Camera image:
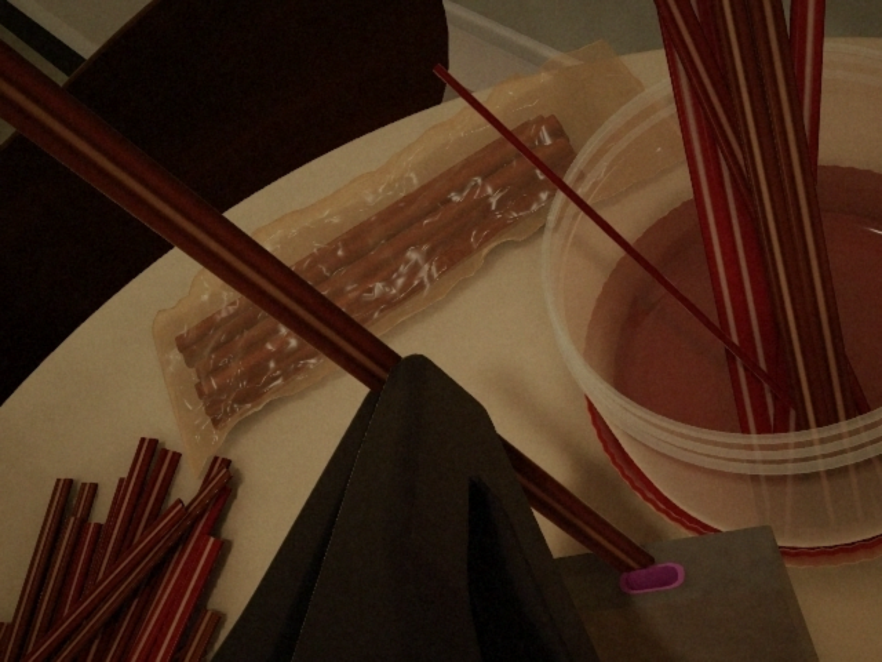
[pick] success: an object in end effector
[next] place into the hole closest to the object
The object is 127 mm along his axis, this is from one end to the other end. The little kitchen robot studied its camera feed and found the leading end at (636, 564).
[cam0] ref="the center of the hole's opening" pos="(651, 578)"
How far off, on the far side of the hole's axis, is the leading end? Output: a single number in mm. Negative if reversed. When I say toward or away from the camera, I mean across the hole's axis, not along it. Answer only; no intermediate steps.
2.5
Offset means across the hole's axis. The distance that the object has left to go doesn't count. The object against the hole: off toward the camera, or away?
away
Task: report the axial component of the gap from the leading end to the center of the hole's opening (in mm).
1.2
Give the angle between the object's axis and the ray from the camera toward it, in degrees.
33
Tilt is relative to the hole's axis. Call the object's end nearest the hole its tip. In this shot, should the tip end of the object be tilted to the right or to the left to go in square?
It should be tilted to the left.
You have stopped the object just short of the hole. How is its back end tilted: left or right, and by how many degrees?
Left, 14°
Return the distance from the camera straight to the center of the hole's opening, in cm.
15.7 cm
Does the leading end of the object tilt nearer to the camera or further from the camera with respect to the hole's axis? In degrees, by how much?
6° further
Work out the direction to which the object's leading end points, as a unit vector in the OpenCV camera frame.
[0.58, 0.49, 0.65]
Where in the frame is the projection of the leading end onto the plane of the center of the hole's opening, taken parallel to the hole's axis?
(638, 568)
